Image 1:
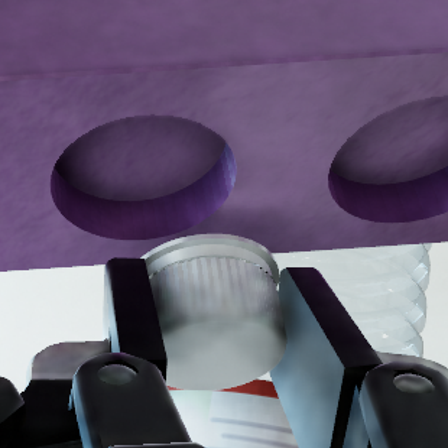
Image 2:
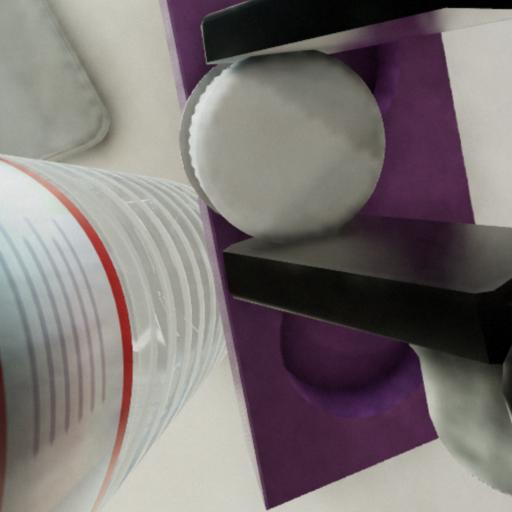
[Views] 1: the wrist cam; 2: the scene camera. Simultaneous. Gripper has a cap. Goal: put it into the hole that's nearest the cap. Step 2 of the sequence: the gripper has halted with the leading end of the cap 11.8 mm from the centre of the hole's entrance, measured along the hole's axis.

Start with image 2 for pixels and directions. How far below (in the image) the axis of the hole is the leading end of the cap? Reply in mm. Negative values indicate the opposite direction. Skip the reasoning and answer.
12.2
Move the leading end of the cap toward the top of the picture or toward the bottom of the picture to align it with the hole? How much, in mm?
12.2 mm up
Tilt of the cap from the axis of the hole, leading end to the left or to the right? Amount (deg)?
1° right
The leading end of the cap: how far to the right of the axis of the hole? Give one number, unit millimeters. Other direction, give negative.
-11.6
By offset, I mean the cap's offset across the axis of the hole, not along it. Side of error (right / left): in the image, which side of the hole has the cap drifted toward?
Left
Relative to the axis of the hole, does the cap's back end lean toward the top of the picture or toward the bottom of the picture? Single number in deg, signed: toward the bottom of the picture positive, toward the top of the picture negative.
-1
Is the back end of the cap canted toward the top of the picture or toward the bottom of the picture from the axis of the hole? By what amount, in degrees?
1° up
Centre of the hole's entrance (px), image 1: (143, 182)
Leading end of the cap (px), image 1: (202, 278)
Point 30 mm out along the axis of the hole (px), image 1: (162, 324)
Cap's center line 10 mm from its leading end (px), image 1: (208, 325)
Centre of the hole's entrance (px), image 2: (316, 61)
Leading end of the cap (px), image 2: (268, 136)
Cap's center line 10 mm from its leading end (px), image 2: (284, 141)
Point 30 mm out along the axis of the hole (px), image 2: (387, 52)
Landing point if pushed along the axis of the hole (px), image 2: (253, 130)
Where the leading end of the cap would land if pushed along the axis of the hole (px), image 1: (193, 227)
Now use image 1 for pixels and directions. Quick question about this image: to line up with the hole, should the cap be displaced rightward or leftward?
It should be displaced leftward.
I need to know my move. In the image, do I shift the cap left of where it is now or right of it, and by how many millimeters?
Left of it, 7.7 mm
